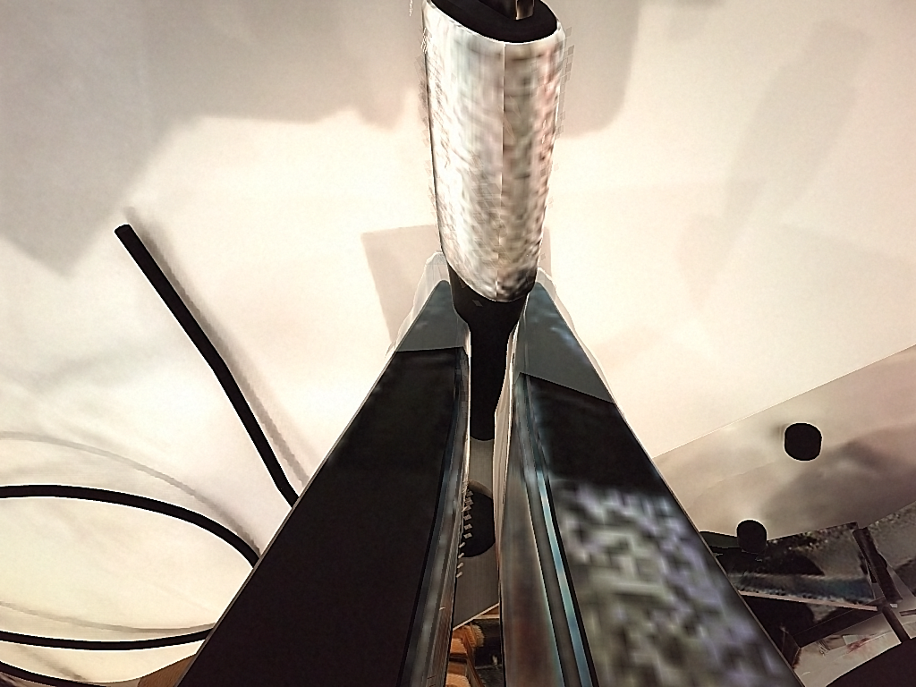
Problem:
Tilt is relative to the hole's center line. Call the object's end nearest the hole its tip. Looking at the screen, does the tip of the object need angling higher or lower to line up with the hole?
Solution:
Higher
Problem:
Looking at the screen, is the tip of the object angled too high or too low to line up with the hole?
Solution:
Too low
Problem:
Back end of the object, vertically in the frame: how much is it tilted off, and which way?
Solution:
17°, up
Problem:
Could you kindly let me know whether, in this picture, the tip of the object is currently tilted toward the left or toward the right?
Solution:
The tip is tilted toward the left.
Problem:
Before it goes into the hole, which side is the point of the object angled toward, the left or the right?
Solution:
It's angled toward the left.
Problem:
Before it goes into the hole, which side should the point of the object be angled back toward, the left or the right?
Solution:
It should be angled back toward the right.
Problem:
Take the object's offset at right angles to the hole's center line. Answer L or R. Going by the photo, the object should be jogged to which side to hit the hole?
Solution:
L
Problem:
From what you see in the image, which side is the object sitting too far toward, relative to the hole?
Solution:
The right
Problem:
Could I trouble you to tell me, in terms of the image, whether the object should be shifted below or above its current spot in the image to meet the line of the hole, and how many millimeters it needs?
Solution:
Below, 8.0 mm
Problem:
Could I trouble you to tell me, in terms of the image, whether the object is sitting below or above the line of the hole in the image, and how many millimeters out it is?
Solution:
Above, 8.0 mm
